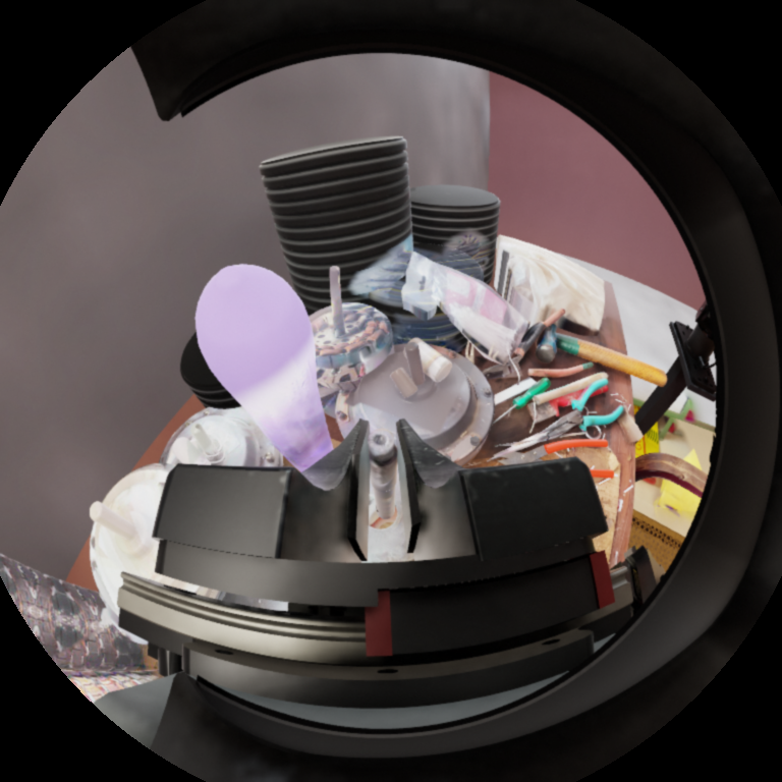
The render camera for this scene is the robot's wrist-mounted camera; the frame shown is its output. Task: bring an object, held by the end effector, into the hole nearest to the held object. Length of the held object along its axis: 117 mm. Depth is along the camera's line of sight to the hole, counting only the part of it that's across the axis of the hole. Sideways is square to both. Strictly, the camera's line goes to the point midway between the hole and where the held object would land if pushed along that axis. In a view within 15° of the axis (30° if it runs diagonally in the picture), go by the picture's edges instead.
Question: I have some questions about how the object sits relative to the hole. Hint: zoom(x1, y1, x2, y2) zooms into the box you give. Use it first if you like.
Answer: zoom(330, 450, 440, 560)
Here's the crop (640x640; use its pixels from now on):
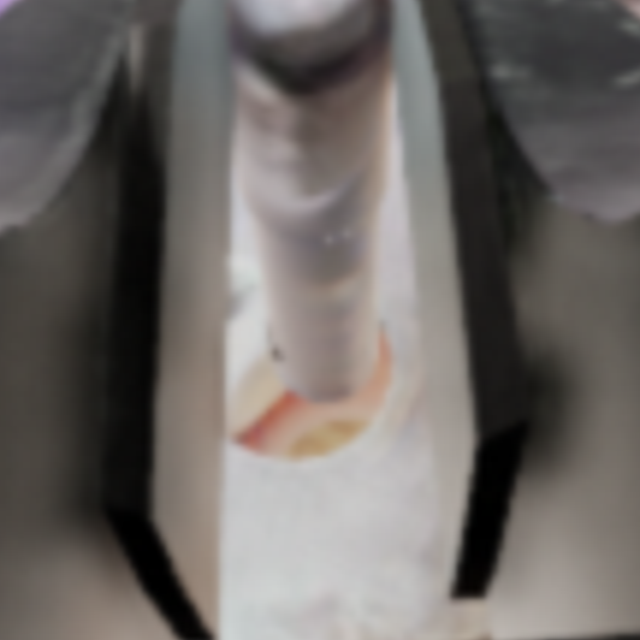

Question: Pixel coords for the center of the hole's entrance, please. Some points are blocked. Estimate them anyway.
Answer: (294, 366)

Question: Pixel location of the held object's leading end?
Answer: (325, 356)

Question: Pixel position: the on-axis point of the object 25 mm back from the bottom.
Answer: (321, 301)

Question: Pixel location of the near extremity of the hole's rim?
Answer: (329, 454)

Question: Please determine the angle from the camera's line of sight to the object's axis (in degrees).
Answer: 16

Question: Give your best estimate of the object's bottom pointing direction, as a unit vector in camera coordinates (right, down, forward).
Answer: [0.00, 0.63, 0.78]

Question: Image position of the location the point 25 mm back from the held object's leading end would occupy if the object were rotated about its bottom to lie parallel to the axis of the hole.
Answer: (305, 301)

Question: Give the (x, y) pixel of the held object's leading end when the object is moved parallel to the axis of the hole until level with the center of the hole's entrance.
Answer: (328, 362)

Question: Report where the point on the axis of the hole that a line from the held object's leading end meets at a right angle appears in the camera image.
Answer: (291, 359)

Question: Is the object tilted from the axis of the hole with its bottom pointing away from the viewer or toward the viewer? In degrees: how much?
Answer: 2° away

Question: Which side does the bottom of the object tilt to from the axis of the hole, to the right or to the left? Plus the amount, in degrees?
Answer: 4° left

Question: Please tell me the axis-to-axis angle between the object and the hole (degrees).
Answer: 5
